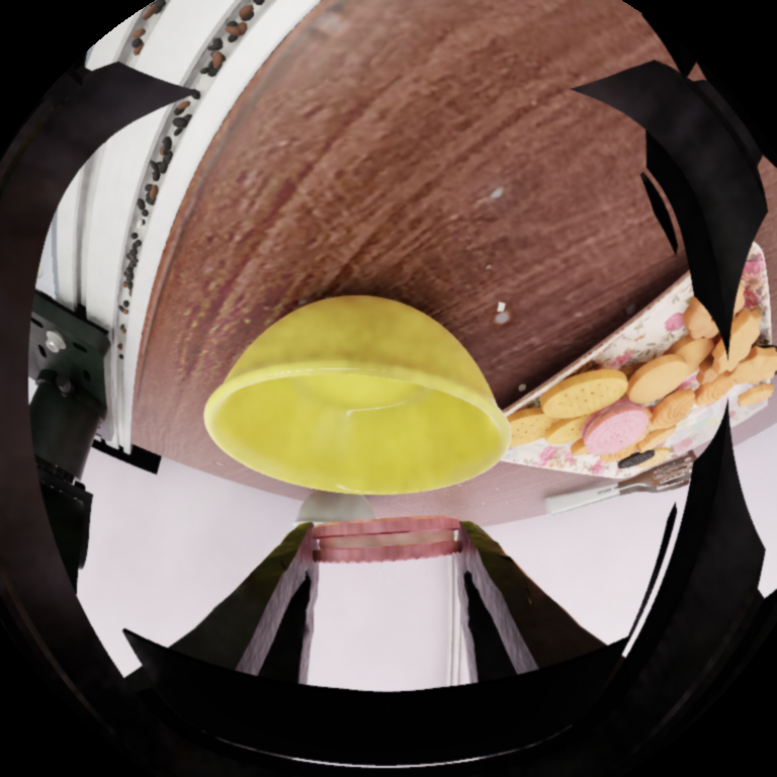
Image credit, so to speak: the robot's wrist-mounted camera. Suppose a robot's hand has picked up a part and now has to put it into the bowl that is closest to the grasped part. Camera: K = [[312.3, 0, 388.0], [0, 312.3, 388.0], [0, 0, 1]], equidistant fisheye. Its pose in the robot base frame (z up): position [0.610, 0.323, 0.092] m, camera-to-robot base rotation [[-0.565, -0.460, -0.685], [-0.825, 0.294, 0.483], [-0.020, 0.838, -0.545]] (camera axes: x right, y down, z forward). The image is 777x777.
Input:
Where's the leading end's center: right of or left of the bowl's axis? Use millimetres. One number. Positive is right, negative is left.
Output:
11.6

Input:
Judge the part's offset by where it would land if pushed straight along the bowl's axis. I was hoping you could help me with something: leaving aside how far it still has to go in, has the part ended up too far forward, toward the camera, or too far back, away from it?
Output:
forward

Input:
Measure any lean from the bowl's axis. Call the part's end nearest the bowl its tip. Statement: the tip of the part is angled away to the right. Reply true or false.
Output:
false

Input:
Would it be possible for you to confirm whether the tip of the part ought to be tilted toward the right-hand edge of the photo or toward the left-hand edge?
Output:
It ought to be tilted toward the right-hand edge.

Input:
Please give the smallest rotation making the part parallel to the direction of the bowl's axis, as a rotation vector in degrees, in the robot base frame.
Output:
[-2, 5, 0]

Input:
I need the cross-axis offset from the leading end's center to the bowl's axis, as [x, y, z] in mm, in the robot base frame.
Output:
[-1.4, 15.9, 0.0]

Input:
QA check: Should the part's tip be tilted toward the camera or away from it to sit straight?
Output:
The tip should be tilted 3° away from the camera.
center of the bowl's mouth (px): (355, 459)
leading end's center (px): (385, 525)
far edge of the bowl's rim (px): (358, 493)
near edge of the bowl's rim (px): (349, 376)
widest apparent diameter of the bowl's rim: 293 px
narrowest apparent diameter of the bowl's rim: 115 px
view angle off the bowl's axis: 70 degrees
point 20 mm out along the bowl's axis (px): (352, 510)
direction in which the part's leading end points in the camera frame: [-0.07, -0.86, 0.50]
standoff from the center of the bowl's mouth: 26.5 mm
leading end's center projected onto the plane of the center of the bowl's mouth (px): (387, 450)
